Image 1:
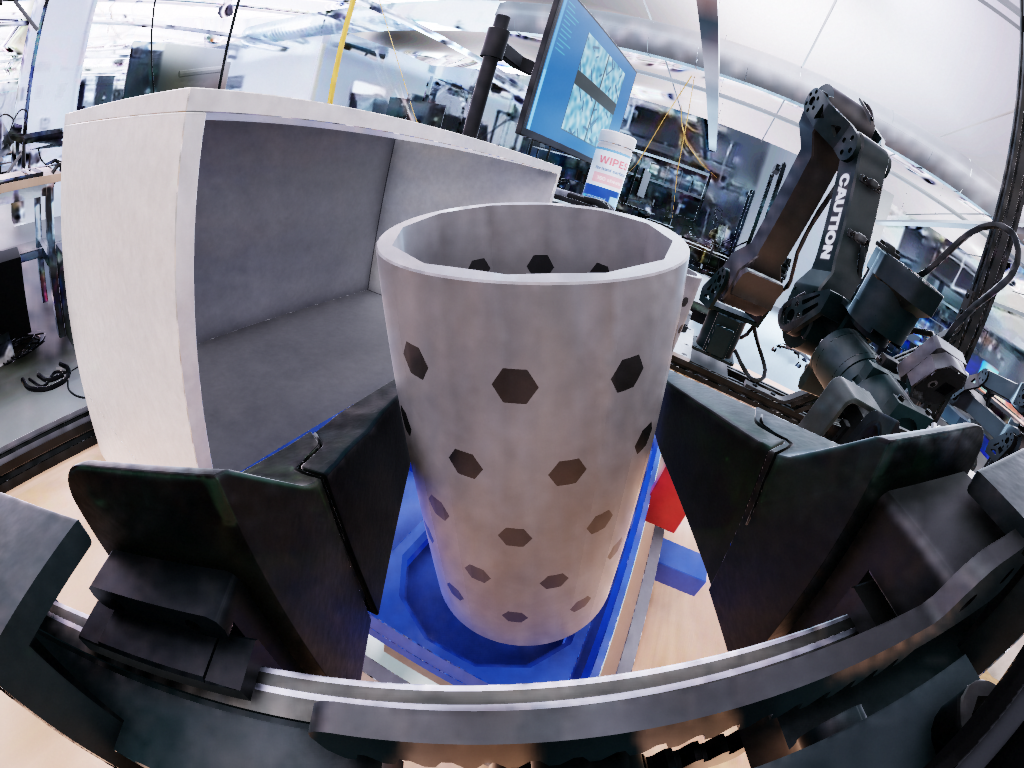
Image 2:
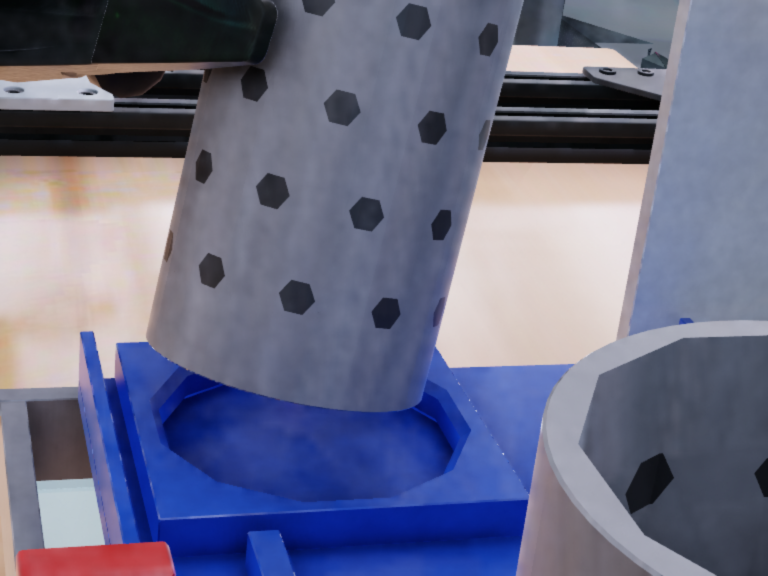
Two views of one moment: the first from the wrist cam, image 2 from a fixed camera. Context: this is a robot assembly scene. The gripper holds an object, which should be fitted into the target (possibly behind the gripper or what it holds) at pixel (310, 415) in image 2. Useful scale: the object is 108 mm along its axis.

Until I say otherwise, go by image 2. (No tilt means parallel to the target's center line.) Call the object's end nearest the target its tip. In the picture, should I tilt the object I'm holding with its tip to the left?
No

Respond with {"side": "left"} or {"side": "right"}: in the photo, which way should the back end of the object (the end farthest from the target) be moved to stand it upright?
{"side": "left"}

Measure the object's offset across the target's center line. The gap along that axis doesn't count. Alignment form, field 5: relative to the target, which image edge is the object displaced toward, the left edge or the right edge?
Left edge

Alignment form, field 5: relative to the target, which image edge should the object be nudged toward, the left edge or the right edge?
Right edge

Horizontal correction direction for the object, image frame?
right

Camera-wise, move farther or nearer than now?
Farther

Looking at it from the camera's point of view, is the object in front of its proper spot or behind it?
front

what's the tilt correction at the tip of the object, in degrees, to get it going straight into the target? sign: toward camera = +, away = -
-14°

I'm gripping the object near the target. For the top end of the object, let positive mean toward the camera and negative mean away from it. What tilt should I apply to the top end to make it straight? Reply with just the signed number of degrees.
14
